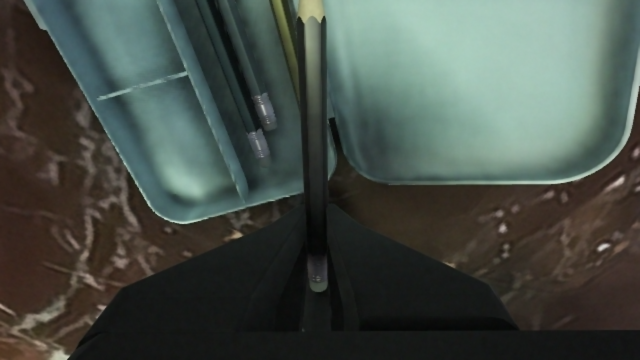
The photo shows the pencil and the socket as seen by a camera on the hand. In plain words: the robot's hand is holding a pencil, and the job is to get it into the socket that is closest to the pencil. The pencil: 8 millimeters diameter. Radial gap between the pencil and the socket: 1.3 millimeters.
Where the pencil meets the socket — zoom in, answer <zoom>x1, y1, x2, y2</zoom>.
<zoom>250, 220, 360, 330</zoom>
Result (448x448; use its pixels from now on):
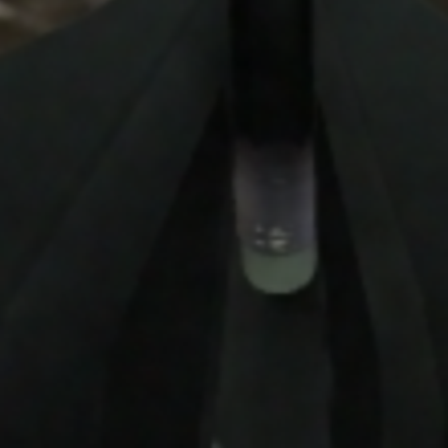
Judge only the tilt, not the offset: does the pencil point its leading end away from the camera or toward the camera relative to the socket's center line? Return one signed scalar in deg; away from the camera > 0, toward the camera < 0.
3.1
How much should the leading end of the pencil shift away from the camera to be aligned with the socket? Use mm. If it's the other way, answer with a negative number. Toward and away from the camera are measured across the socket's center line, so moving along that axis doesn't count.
2.1
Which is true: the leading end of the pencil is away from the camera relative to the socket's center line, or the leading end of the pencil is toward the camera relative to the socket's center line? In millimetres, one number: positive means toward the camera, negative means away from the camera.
2.1
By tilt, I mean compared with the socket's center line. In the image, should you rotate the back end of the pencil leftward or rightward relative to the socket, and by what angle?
Leftward, 11.4°
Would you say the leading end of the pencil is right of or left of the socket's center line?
left
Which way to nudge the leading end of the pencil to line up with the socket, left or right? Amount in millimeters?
right, 2.2 mm
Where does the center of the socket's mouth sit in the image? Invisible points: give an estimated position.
(304, 271)
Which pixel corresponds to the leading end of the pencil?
(279, 270)
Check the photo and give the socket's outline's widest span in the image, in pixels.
107 px
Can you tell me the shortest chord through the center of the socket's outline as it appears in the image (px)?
76 px
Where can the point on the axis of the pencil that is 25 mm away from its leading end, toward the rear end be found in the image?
(273, 57)
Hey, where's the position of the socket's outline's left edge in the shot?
(252, 289)
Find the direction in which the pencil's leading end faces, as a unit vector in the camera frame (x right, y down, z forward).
[0.02, 0.89, 0.45]
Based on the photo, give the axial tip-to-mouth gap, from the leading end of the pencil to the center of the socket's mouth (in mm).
3.1 mm
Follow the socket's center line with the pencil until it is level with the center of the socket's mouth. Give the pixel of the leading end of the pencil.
(286, 294)
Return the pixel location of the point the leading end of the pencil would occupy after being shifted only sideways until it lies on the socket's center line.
(297, 248)
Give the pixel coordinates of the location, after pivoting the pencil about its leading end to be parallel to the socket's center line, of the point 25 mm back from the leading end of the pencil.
(215, 61)
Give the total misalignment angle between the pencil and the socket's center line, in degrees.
11.8 degrees
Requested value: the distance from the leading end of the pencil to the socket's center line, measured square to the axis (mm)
3.1 mm
